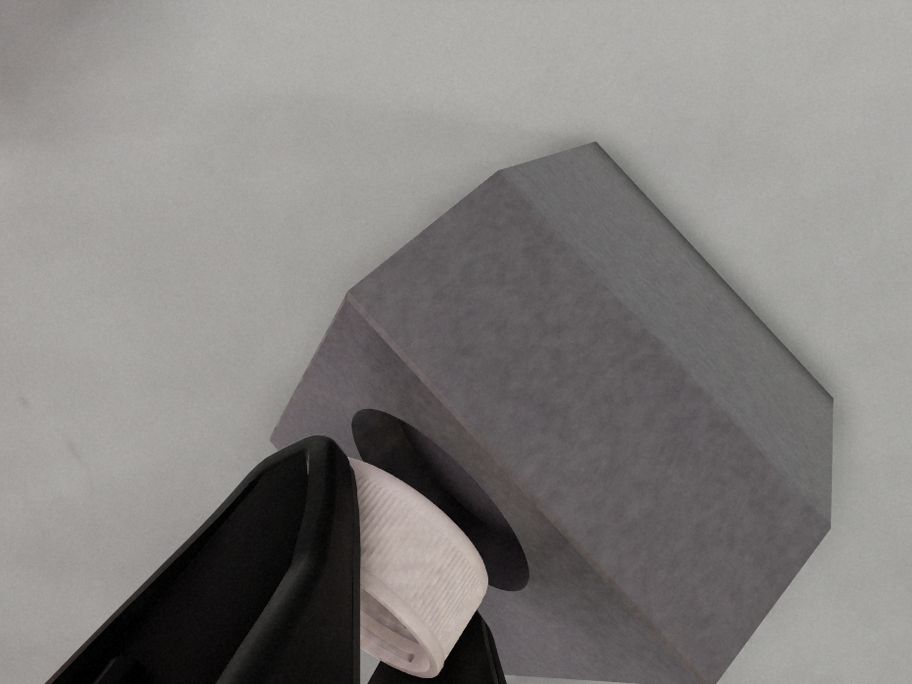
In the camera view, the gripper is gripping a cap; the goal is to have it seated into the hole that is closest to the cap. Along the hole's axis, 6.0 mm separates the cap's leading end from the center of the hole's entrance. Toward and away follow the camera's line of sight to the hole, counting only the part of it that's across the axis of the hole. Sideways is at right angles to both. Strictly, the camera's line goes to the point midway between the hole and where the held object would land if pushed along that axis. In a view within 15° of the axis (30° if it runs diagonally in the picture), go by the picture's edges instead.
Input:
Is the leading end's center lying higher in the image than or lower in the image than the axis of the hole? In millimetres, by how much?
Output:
Higher, 1.2 mm
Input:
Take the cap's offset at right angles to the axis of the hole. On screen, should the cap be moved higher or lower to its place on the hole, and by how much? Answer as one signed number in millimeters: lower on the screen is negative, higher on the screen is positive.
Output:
-1.2 mm
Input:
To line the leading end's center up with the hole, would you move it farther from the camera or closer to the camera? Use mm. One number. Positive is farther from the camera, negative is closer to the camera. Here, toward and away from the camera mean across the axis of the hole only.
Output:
+1.1
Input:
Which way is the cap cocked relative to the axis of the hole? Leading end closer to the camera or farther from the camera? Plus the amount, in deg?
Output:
Farther, 3°
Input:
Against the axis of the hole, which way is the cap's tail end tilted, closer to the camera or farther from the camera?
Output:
Closer
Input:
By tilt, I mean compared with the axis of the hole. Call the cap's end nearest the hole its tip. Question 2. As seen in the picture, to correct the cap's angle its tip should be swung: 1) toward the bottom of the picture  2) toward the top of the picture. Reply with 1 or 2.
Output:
1
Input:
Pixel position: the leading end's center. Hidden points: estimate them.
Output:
[401, 523]
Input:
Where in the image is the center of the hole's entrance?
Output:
[435, 502]
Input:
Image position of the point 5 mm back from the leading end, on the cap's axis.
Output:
[381, 551]
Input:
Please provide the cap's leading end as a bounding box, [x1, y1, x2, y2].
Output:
[317, 450, 492, 590]
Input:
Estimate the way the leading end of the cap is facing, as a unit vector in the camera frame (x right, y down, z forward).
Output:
[0.56, -0.69, 0.46]
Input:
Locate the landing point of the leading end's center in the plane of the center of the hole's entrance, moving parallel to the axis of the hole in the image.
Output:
[431, 494]
